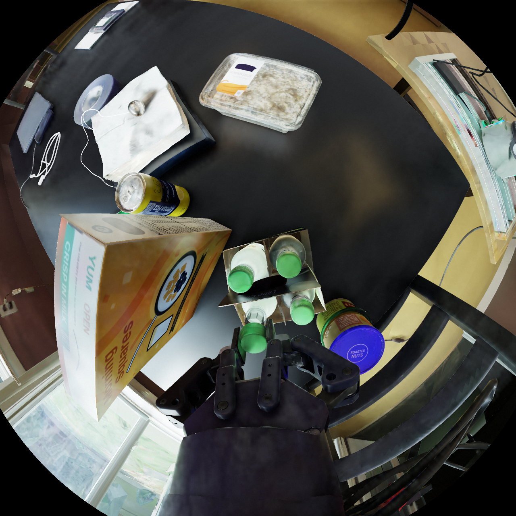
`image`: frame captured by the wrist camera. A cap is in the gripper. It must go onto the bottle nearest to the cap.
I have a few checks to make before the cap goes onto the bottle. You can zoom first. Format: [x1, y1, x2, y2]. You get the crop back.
[210, 280, 310, 380]
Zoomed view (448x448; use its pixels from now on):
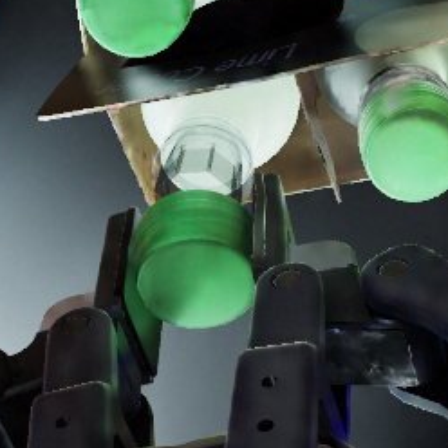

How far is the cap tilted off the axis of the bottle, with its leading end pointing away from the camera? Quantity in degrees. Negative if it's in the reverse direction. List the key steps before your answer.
If it were straight, the cap would be seen about 31° from end-on
It's seen about 36° from end-on
Its back end leans 36 - 31 = 5° away from the camera, so its leading end points toward the camera
Final answer: -5

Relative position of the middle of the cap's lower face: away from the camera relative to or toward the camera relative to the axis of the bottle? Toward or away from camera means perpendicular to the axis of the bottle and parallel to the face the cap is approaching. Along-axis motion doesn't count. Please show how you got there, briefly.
Leading end at (196, 235), bottle at (196, 204)
Gap along the axis ≈ 21.7 mm
Pushed straight on, it lands at (205, 189)
Its miss has a component of 16.5 px toward the camera
Scale that way ≈ 3.69 px/mm
Offset = 16.5 / 3.69 = 4.5 mm
Final answer: toward

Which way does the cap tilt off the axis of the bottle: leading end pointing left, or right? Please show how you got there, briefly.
Leading end at (196, 235)
10 mm back along its center line: (197, 263)
If it were straight, that would be at (191, 259)
The difference has a component of 6.8 px right
At about 4.92 px/mm, that's 6.8 / 4.92 = 1.4 mm
Its back end leans asin(1.4 / 10) = 8° that way, so its leading end points left
Final answer: left

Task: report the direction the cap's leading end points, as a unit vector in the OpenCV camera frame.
[-0.04, -0.26, 0.96]
